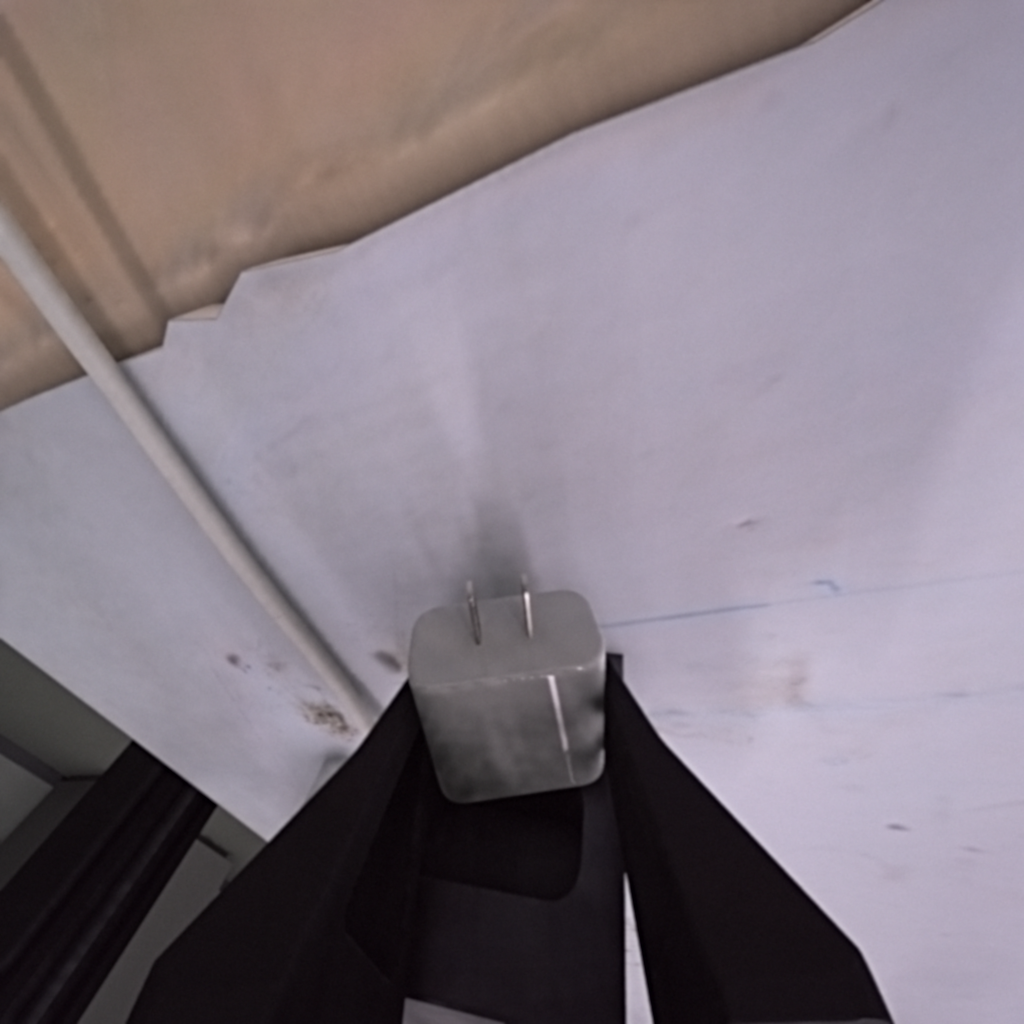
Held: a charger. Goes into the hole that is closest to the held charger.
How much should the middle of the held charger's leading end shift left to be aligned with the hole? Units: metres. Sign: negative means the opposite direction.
0.0117
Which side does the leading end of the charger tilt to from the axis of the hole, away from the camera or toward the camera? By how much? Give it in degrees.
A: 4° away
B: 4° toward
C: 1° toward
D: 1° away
B
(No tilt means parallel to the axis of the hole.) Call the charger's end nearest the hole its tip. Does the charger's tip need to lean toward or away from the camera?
It needs to lean away from the camera.
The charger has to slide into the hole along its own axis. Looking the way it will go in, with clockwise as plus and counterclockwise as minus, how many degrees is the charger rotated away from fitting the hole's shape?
-17°
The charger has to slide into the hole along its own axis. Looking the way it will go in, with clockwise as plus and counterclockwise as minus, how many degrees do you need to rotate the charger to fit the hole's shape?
+17°
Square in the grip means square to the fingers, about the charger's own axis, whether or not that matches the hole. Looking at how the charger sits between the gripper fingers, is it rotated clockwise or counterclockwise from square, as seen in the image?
Counterclockwise
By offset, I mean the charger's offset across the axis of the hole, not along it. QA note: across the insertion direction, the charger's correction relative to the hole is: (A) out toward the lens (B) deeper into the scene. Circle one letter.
A
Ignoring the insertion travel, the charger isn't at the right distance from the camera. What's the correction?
Bring it closer to the camera.
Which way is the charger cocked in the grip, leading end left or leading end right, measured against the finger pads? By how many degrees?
0°
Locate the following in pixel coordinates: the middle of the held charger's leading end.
(520, 751)
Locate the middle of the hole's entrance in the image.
(489, 818)
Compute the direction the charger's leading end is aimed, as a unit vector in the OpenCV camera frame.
[0.09, 0.86, 0.50]
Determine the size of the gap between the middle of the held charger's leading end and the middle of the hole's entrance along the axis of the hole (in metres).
0.0029 m
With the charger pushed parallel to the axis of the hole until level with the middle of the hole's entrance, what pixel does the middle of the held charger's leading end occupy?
(520, 756)
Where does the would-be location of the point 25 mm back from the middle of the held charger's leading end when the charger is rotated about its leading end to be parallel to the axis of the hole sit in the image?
(513, 701)
